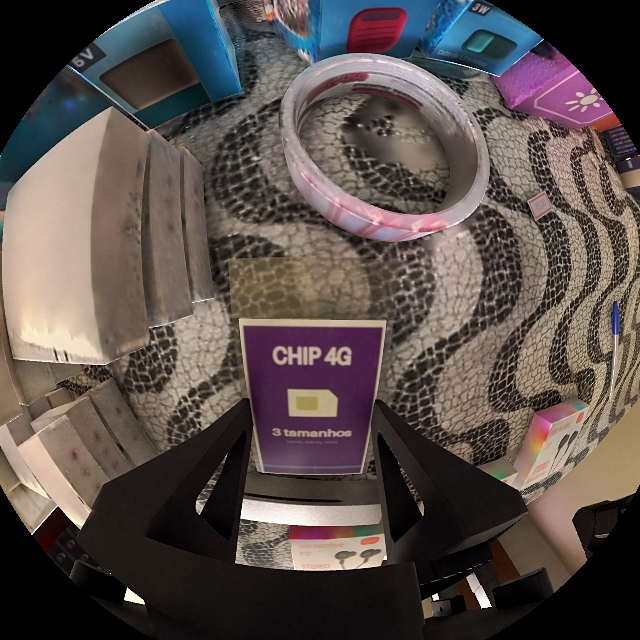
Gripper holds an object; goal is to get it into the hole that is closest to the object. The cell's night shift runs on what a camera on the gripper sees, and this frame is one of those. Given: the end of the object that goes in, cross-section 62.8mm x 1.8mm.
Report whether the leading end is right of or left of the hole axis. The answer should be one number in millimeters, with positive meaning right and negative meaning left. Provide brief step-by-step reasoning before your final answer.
Leading end at (311, 473), hole at (290, 499)
Gap along the axis ≈ 21.5 mm
Pushed straight in, it lands at (309, 496)
Its miss has a component of 19.1 px right
Scale that way ≈ 1.65 px/mm
Offset = 19.1 / 1.65 = 11.6 mm
Answer: 11.6

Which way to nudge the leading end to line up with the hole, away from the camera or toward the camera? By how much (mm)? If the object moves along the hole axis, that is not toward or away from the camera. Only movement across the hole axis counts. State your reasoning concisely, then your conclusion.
Leading end at (311, 473), hole at (290, 499)
Gap along the axis ≈ 21.5 mm
Pushed straight in, it lands at (309, 496)
Its miss has a component of 4.1 px away from the camera
Scale that way ≈ 1.18 px/mm
Offset = 4.1 / 1.18 = 3.5 mm
Answer: Toward, 3.5 mm

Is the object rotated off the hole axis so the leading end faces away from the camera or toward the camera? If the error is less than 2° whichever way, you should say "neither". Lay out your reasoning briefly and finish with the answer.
Leading end at (311, 473)
50 mm back along its center line: (311, 407)
If it were straight, that would be at (318, 399)
The difference has a component of 7.2 px toward the camera
At about 1.04 px/mm, that's 7.2 / 1.04 = 6.9 mm
Its back end leans asin(6.9 / 50) = 8° that way, so its leading end points away from the camera
Answer: Away

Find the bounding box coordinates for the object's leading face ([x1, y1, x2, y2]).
[259, 469, 364, 473]

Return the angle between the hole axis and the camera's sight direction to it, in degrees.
38°

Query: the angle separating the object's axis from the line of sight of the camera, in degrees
37°

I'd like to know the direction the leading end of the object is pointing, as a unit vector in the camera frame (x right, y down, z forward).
[-0.02, 0.95, 0.31]

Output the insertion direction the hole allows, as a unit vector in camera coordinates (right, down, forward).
[-0.07, 0.98, 0.17]
